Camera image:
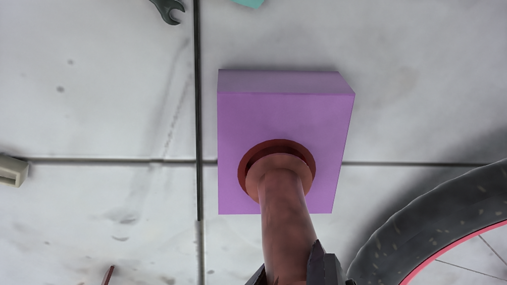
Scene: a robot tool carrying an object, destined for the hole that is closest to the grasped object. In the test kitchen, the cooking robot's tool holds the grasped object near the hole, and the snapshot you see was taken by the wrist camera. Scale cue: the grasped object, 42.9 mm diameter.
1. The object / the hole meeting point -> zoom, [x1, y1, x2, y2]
[160, 55, 390, 285]
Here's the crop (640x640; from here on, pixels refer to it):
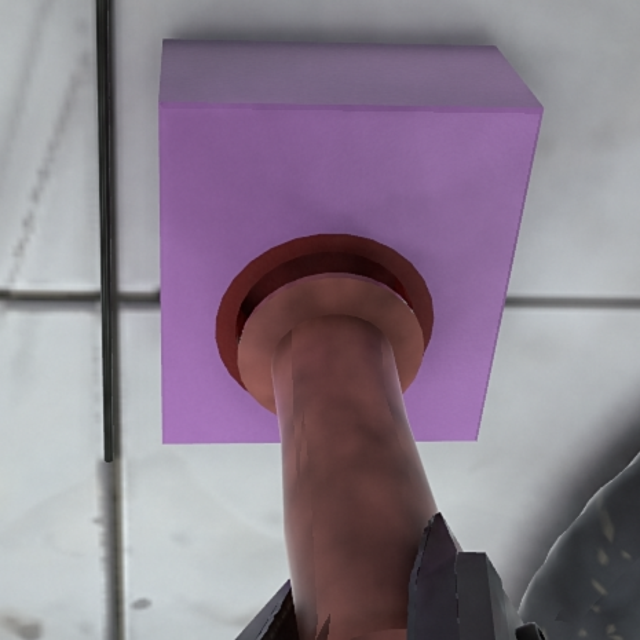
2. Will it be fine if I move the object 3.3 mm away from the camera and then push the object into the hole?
Yes. It's already straight, so go ahead.
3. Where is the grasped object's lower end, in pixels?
(329, 347)
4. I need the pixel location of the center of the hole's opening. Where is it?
(324, 328)
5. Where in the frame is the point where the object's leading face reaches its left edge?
(239, 364)
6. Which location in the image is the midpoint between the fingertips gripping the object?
(374, 558)
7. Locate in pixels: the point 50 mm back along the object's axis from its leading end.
(358, 510)
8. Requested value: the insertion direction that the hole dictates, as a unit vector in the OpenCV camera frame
[-0.06, -0.51, 0.86]
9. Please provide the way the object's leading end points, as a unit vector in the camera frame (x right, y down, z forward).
[-0.05, -0.53, 0.85]
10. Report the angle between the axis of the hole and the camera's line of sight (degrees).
36°
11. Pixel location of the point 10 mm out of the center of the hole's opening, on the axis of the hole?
(329, 352)
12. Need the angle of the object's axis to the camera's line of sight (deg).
39°
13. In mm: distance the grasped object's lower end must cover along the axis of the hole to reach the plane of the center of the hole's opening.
12.3 mm
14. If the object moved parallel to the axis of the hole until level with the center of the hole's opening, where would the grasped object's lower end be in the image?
(323, 317)
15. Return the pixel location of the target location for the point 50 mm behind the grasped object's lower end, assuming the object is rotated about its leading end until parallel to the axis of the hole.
(361, 505)
